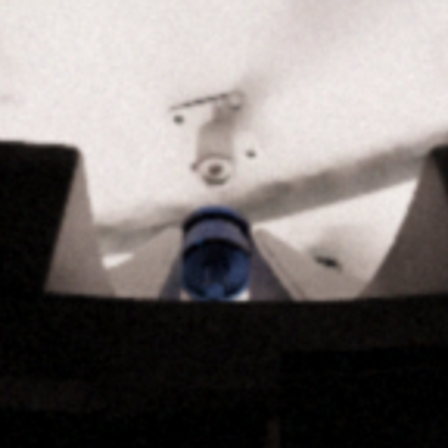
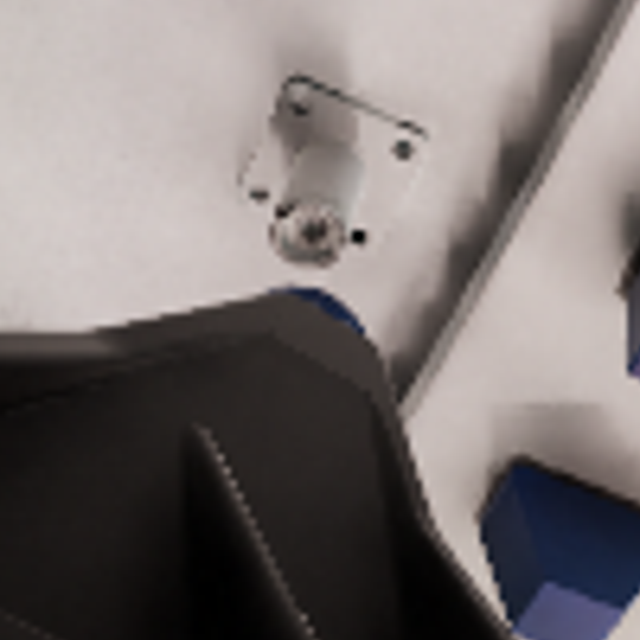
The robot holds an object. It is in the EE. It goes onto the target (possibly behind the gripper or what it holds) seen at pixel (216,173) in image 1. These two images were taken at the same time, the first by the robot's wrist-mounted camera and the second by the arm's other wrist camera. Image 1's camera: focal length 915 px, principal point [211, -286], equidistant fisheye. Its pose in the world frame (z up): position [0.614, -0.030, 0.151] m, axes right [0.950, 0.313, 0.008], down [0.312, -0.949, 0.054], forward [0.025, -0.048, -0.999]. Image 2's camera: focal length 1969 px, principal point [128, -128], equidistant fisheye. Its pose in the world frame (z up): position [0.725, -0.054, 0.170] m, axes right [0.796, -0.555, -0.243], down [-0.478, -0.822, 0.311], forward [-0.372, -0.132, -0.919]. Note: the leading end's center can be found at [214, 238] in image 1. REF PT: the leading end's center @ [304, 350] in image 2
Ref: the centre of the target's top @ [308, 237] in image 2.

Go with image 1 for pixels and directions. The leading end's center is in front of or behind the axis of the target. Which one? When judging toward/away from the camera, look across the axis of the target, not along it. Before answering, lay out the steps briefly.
Image 1: leading end at [214, 238], target at [216, 173]
Image 2: leading end at [304, 350], target at [308, 237]
Let g be the gap along the axis, d the offset away from image 1's camera, and s the offset to the right in image 1
s ≈ -0.5 mm
In image 1 it looks 12.5 mm out along the axis: 0.52 g + 0.85 d = 12.5
In image 2 it looks 3.2 mm across the axis (right is positive): 0.93 d + 0.37 s = 3.2
Solving: g = 18.1 mm, d = 3.6 mm
Final answer: behind

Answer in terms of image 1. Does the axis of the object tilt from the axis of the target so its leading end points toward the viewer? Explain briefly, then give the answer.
If it were straight, the object would be seen about 36° from end-on
It's seen about 24° from end-on
Its back end leans 36 - 24 = 12° toward the viewer, so its leading end points away from the viewer
Final answer: no
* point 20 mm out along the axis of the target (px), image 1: [217, 229]
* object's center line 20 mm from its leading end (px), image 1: [215, 285]
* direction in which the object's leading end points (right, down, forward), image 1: [-0.01, 0.15, 0.99]
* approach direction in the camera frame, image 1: [-0.01, -0.05, 1.00]
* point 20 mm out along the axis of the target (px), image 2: [274, 336]
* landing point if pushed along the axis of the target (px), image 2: [332, 261]
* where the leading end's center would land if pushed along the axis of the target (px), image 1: [213, 188]
